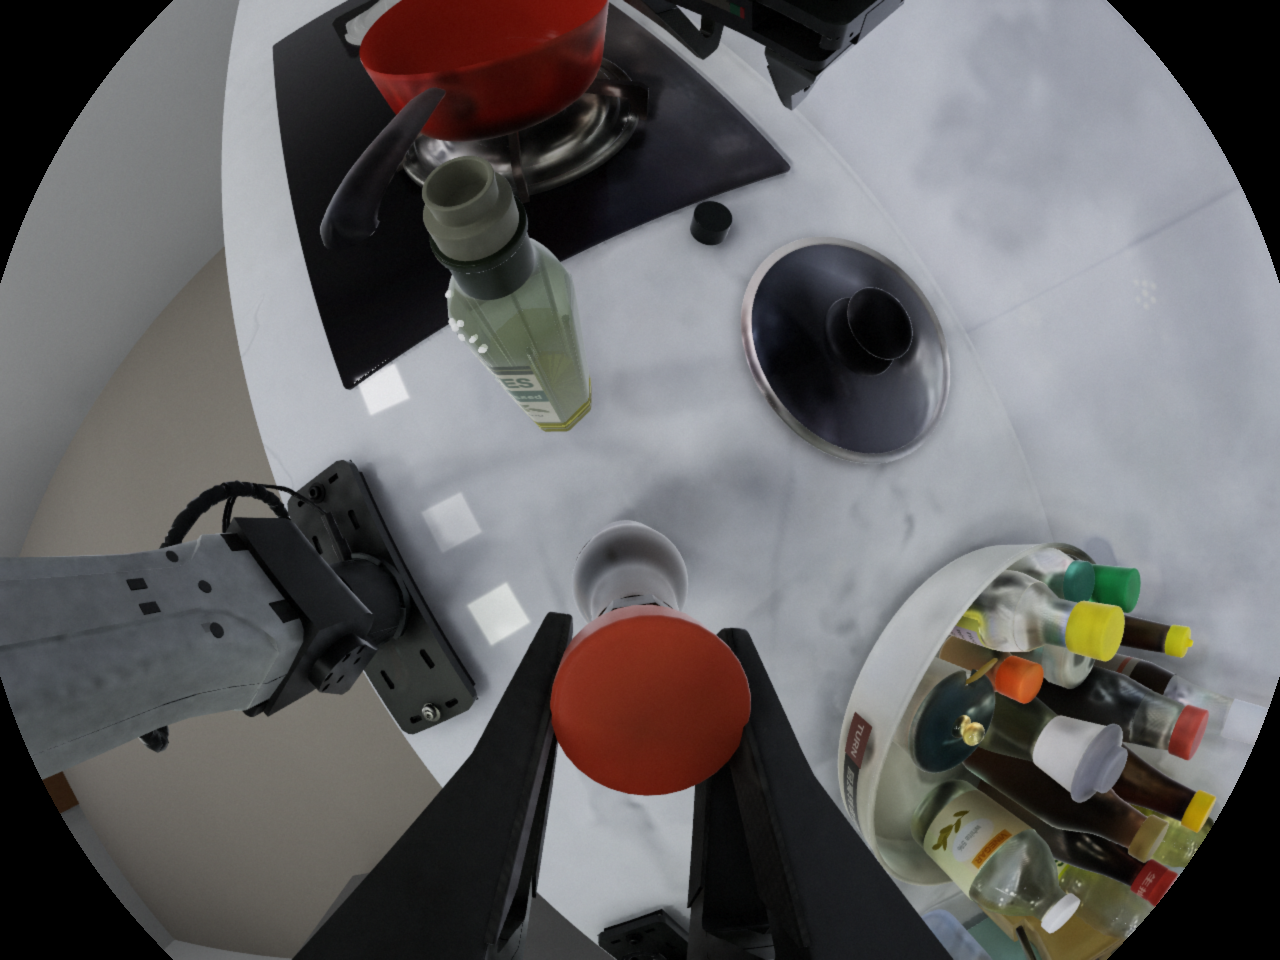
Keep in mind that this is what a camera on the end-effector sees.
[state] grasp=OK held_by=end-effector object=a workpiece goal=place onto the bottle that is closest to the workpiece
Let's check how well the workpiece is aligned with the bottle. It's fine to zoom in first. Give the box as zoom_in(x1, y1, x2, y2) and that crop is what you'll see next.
zoom_in(500, 530, 770, 800)
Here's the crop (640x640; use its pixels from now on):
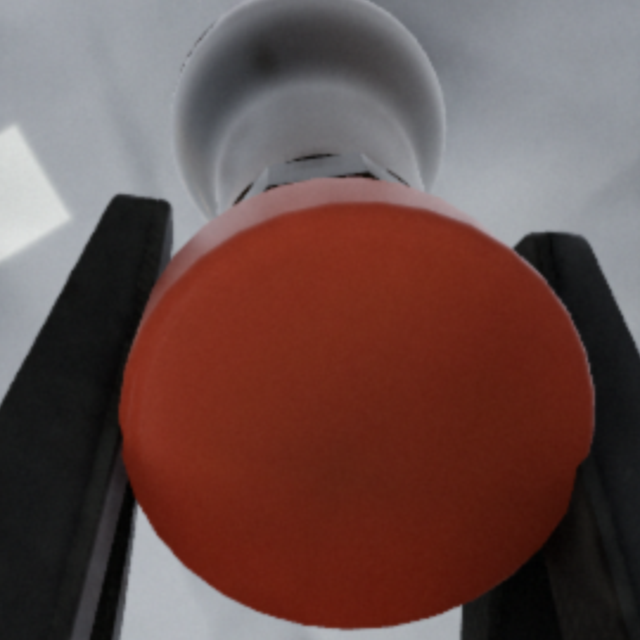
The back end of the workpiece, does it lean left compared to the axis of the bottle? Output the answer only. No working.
no
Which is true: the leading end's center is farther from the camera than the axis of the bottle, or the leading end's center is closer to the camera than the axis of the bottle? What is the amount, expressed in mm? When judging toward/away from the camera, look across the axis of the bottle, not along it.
closer, 3 mm
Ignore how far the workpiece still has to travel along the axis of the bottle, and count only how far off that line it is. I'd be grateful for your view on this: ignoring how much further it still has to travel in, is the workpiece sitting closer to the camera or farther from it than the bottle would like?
closer
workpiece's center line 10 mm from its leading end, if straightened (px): [352, 425]
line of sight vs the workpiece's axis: 19.3°
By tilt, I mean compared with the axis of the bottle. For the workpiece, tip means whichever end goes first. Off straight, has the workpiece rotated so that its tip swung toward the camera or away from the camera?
Away from the camera
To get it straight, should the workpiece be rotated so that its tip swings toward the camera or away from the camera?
Toward the camera
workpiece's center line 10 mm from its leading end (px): [358, 417]
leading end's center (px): [343, 370]
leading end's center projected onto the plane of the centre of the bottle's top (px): [326, 268]
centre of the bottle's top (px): [335, 292]
